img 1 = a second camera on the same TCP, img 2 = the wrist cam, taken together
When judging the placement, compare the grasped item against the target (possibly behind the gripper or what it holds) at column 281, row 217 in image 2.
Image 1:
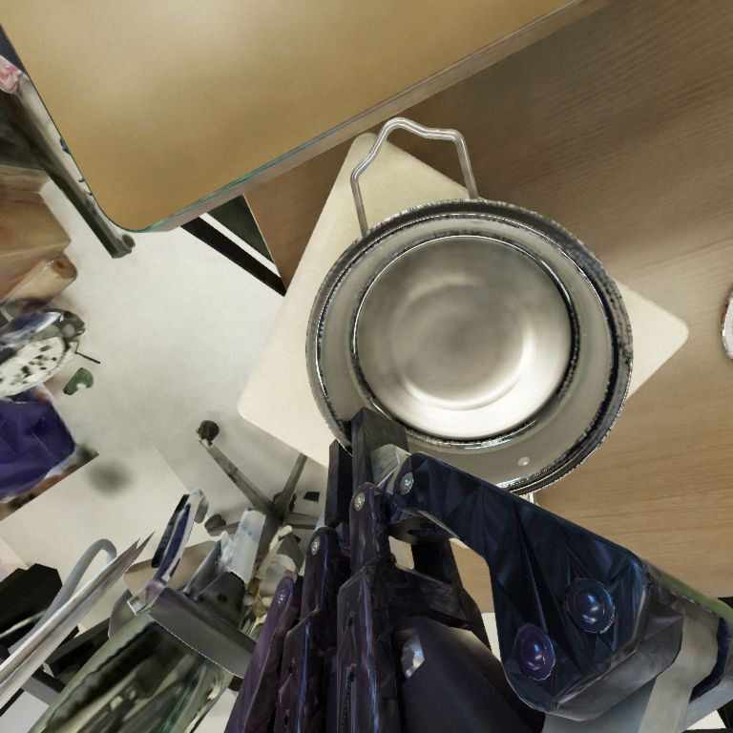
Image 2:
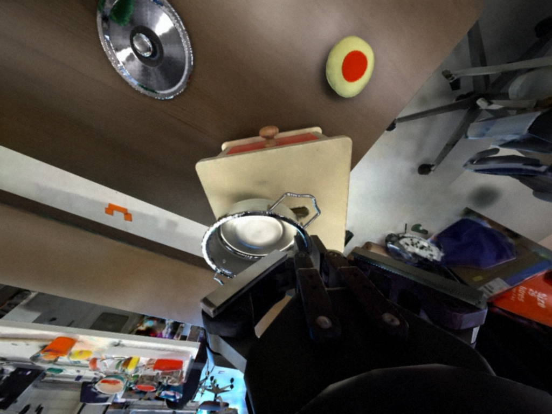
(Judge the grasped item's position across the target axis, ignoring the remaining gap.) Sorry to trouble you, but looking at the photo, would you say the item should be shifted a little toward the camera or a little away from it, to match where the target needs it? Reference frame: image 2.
toward

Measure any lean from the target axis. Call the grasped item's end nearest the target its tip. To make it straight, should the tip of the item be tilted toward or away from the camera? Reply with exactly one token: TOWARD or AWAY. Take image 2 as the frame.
AWAY

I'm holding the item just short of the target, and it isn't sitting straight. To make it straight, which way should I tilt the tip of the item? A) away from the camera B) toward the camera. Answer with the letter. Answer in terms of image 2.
A

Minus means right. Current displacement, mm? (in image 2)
24.9 mm
